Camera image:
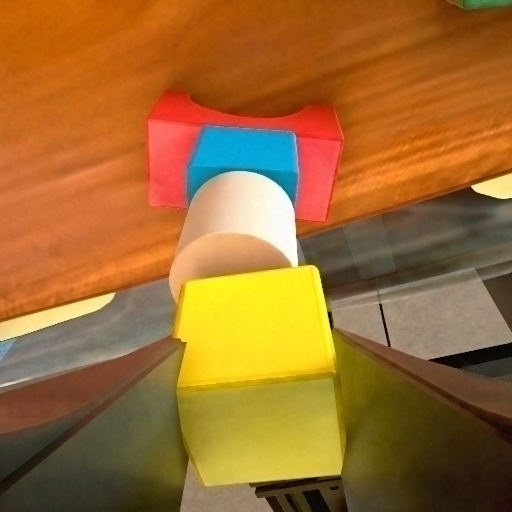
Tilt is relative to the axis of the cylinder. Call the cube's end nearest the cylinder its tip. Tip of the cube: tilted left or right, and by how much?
Left by 2°

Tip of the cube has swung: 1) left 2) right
1

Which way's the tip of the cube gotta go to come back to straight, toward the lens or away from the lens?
Away

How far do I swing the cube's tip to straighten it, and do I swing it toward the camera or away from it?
2°, away from the camera

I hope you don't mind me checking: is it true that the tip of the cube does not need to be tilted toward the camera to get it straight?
Yes

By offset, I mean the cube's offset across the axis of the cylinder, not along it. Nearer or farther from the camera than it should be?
farther

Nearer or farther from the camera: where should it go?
nearer

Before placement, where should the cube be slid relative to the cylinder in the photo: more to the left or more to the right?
It should be slid more to the left.

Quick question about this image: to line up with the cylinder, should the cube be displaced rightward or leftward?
It should be displaced leftward.
